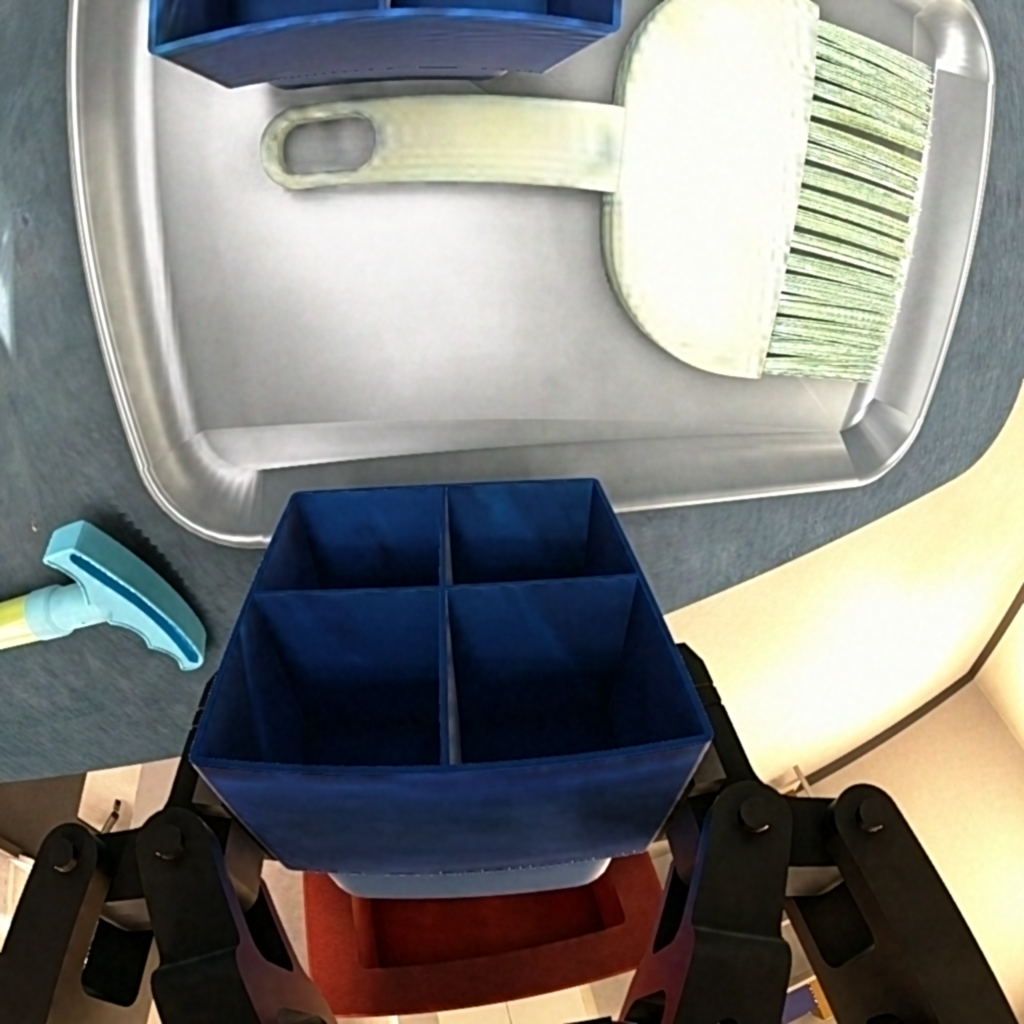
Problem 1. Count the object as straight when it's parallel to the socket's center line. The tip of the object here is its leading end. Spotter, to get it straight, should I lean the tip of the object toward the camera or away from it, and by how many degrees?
Away from the camera, 4°
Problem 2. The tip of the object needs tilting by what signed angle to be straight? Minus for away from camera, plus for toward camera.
-4°
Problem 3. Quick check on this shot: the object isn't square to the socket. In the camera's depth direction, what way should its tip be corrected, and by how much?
Away from the camera, 4°
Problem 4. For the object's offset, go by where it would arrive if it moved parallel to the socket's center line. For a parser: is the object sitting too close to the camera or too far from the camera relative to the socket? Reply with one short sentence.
It is too far from the camera.
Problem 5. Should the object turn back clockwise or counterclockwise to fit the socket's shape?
counterclockwise
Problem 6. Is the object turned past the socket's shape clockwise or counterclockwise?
clockwise
